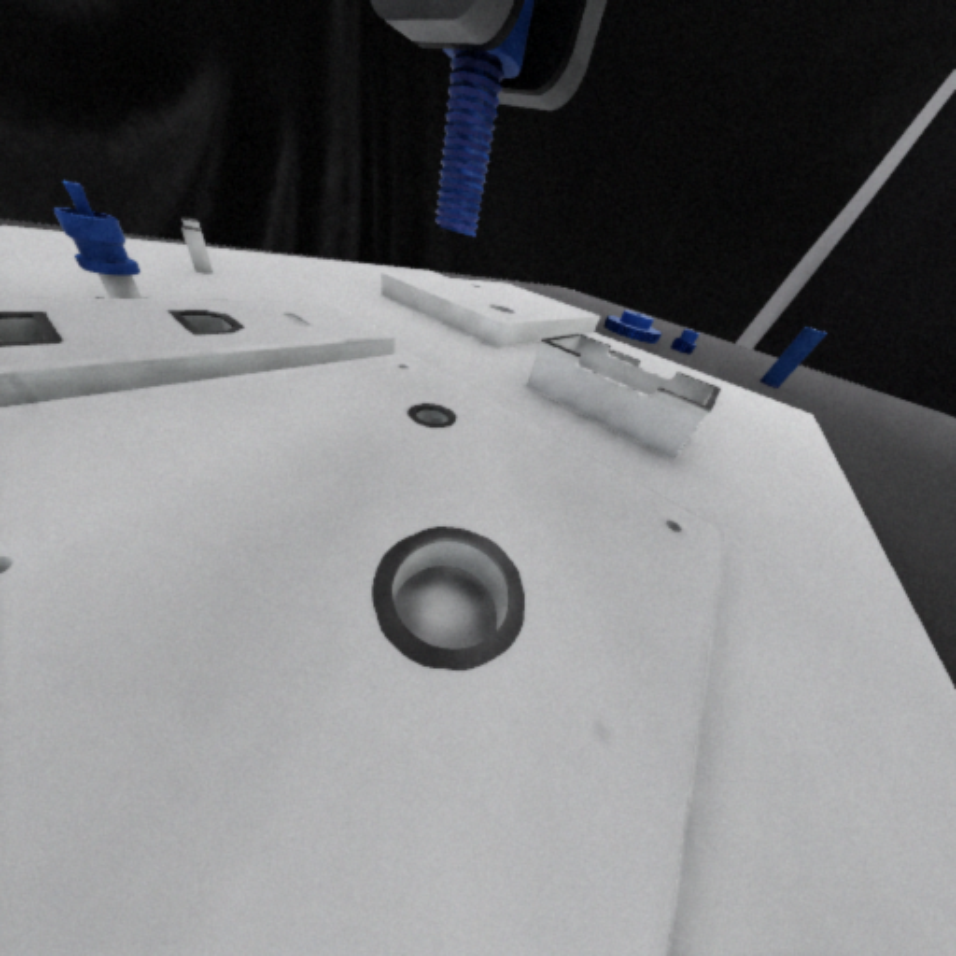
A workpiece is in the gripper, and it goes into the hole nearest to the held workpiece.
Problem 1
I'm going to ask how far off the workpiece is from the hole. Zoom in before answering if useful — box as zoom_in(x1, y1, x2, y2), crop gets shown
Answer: zoom_in(60, 0, 640, 580)
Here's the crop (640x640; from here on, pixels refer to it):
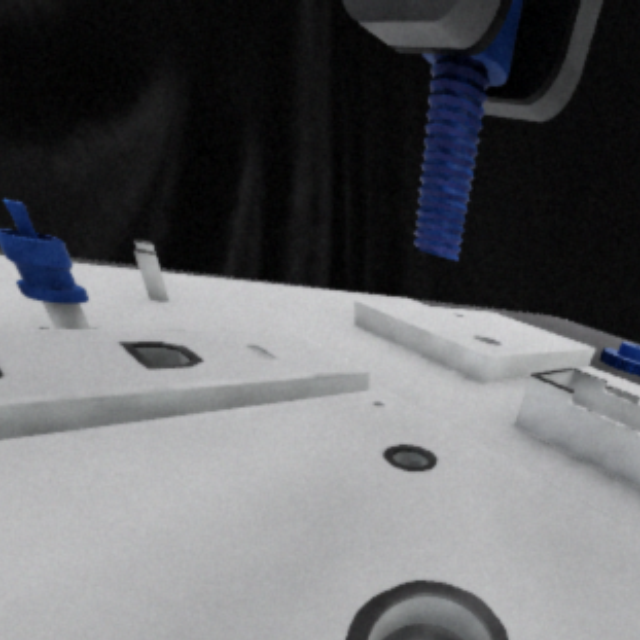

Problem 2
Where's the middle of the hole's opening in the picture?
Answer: x=411, y=457

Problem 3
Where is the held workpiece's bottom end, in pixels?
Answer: x=436, y=254

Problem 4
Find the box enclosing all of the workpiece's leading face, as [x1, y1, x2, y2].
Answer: [413, 247, 458, 261]

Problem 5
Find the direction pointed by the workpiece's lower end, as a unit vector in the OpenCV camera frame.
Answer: [-0.22, 0.74, 0.64]

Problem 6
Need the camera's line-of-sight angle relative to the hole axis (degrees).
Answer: 61.1

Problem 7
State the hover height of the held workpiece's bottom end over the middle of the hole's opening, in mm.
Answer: 38.6

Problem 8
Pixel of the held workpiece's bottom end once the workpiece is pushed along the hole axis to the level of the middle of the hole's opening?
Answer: x=411, y=451

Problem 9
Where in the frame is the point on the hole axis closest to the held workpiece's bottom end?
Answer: x=436, y=254

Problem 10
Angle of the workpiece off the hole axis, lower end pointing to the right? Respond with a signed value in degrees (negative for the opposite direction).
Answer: -1.0

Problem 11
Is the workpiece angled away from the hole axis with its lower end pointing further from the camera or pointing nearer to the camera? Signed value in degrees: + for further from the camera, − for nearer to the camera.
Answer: 0.9

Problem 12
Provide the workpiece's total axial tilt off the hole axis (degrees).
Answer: 1.3
